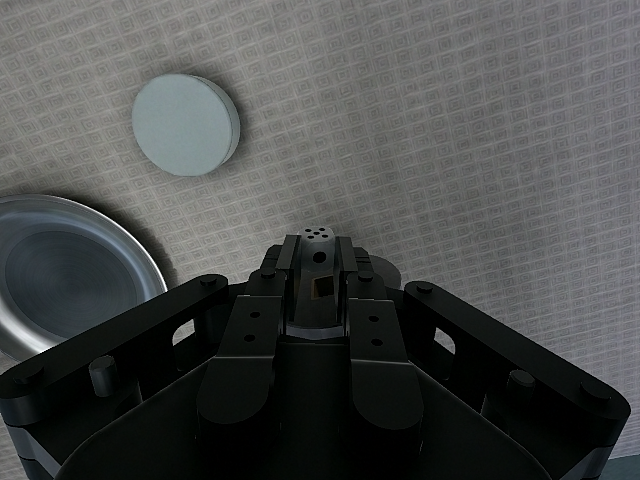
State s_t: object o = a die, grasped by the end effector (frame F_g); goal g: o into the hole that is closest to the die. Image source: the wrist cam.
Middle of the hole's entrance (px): (332,284)
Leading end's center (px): (315,263)
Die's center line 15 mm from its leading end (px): (316,236)
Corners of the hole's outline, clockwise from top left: (314,279), (349,272), (353,290), (313,298)
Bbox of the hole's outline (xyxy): [313, 272, 353, 298]
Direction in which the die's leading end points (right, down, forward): [-0.02, 0.87, 0.49]
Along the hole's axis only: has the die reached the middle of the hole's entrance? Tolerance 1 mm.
No
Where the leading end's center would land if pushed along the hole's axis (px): (321,284)
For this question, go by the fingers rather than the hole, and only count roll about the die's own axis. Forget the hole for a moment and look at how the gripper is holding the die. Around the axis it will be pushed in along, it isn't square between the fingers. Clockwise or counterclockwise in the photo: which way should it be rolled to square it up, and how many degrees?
clockwise, 13 degrees
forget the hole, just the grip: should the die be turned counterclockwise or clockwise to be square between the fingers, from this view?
clockwise
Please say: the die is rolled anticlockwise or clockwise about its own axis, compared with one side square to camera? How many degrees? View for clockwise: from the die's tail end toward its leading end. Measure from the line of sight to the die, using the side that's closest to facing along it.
Anticlockwise, 12°
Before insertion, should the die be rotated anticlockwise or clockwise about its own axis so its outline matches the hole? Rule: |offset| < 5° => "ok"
Clockwise
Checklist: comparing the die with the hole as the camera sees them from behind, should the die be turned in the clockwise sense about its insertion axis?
Yes
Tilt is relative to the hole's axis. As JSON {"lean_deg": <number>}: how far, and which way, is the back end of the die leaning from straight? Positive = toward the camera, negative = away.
{"lean_deg": 8}
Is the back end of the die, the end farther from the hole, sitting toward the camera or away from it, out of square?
Toward the camera
